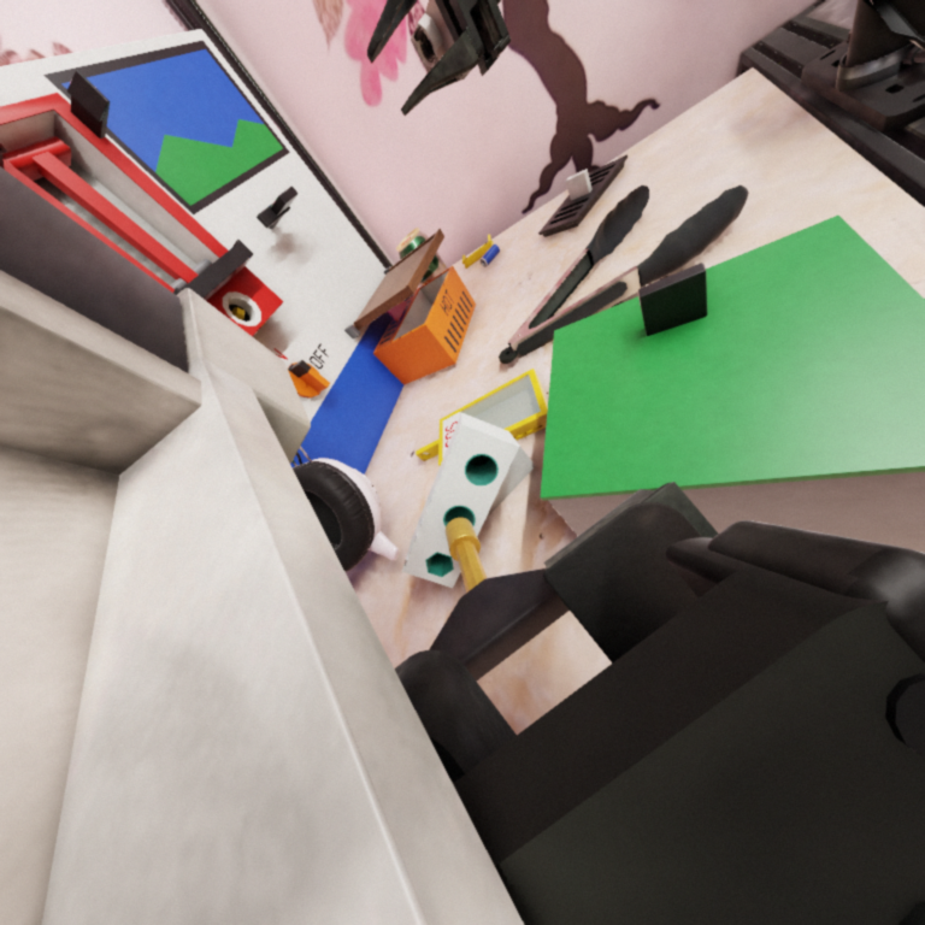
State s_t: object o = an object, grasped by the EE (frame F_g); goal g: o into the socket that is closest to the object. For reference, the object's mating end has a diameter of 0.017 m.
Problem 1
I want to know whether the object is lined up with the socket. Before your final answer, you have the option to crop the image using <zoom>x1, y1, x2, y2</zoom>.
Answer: <zoom>400, 480, 530, 610</zoom>
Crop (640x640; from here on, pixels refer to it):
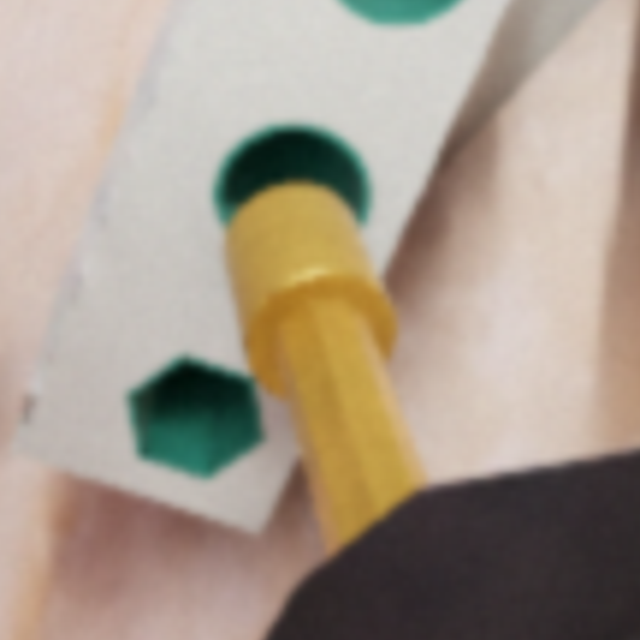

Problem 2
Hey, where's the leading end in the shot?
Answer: (288, 238)

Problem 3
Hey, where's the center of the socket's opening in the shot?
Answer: (292, 195)

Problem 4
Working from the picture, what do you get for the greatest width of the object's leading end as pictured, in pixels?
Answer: 133 px

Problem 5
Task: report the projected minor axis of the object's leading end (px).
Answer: 115 px

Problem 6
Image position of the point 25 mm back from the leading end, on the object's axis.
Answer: (327, 356)

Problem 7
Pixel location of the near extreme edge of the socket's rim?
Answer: (293, 130)

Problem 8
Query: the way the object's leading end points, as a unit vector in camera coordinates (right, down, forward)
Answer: [-0.18, -0.30, 0.94]

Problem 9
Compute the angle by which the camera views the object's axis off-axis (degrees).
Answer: 31.5°

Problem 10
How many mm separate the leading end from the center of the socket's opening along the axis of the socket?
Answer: 13.6 mm

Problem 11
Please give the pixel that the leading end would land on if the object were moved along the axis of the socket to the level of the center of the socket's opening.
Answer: (289, 184)

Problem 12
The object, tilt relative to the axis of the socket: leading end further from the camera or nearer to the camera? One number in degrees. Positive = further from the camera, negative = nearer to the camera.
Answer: 0.3

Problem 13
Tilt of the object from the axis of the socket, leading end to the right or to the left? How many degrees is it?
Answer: Left, 10.0°

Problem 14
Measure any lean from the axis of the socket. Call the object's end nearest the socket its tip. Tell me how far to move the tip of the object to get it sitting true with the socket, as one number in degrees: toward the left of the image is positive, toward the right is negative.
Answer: -10.0°

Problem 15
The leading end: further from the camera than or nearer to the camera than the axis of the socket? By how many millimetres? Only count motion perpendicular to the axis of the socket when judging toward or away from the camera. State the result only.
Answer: Nearer, 1.6 mm

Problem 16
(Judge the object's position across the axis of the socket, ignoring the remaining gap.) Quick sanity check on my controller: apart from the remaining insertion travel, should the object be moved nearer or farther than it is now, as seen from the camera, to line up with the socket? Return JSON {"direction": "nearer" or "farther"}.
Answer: {"direction": "farther"}

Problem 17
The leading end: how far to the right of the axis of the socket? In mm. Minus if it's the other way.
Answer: -0.5
